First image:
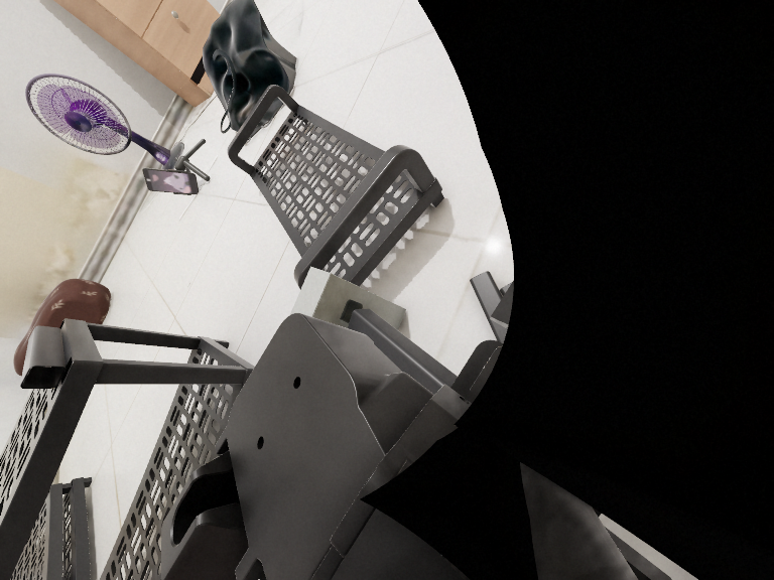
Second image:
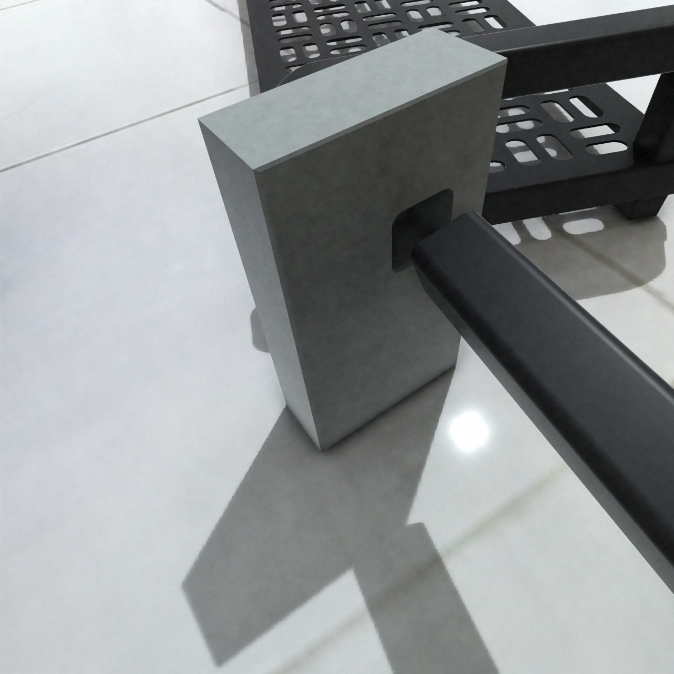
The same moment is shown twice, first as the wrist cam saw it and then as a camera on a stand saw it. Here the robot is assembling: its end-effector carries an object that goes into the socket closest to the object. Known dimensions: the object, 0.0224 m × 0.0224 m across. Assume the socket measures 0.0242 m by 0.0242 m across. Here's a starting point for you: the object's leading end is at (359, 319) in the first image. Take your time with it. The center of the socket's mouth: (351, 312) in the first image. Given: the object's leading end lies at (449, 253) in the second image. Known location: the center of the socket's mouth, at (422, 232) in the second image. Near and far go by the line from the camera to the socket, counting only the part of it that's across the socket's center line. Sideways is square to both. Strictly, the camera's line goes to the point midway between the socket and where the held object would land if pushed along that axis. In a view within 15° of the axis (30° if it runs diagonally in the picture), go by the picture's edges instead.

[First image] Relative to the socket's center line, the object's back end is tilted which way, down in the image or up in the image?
Down
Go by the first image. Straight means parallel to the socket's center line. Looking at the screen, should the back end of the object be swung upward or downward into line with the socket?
upward
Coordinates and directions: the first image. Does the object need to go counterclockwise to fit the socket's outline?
No
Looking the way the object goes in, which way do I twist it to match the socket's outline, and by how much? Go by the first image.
Clockwise, 18°
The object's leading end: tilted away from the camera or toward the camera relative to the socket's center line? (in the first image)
Away
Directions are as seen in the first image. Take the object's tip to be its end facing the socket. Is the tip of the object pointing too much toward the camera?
No
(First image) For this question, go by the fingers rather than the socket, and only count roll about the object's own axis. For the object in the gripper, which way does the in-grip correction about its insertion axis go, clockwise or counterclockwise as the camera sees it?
clockwise
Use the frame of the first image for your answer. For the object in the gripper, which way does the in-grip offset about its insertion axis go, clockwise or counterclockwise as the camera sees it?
counterclockwise
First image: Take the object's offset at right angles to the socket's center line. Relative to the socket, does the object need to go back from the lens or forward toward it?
Back from the lens, 2.3 mm.
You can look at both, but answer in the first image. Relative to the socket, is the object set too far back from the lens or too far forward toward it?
Too far forward toward the lens, 2.3 mm.
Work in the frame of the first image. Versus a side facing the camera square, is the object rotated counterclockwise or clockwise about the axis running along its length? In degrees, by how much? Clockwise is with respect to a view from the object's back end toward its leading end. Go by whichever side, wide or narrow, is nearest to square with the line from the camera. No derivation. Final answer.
Counterclockwise, 33°
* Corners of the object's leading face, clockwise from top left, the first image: (353, 308), (371, 308), (364, 328), (346, 330)
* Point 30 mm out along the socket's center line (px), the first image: (373, 322)
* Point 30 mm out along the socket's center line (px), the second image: (492, 285)
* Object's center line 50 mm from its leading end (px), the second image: (564, 374)
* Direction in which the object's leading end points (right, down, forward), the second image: [-0.38, -0.66, 0.65]
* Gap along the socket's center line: 14.5 mm
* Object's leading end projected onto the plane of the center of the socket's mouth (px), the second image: (417, 228)
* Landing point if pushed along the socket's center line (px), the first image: (349, 314)
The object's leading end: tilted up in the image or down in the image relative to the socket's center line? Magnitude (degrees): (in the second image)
Up, 7°
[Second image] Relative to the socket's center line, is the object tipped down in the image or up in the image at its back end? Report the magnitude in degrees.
Down, 7°
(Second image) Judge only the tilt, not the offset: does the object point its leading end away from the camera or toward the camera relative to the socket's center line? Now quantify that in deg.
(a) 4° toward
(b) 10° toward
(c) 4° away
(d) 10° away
d
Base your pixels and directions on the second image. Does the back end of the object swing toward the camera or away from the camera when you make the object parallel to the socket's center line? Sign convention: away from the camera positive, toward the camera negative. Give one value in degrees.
+10
